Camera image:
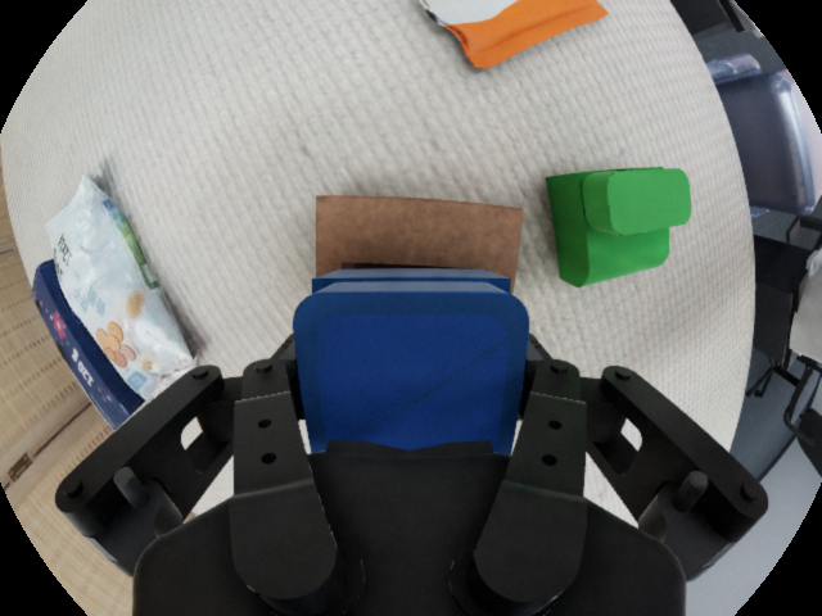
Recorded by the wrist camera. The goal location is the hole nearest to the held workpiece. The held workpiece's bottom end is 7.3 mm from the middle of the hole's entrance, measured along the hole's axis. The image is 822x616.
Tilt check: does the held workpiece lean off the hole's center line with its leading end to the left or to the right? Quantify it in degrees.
1 degree right
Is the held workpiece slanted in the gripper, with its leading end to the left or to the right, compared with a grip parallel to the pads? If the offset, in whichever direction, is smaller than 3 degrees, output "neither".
neither
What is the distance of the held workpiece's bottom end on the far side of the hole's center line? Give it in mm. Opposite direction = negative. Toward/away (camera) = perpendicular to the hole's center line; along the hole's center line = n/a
0
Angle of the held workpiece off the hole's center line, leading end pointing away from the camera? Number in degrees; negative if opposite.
7
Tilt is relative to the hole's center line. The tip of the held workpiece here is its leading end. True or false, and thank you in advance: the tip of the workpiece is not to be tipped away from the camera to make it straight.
True
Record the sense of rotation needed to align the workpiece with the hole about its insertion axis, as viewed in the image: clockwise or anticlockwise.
clockwise
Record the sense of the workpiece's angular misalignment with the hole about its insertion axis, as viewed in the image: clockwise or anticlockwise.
anticlockwise
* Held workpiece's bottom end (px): (411, 339)
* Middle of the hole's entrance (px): (411, 333)
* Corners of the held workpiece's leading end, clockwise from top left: (338, 269), (484, 269), (476, 400), (346, 400)
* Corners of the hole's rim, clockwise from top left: (341, 262), (487, 269), (469, 392), (344, 387)
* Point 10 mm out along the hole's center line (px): (411, 343)
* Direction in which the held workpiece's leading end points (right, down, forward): [0.00, -0.20, 0.98]
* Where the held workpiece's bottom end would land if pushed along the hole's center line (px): (411, 333)
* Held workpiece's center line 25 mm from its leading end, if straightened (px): (412, 368)
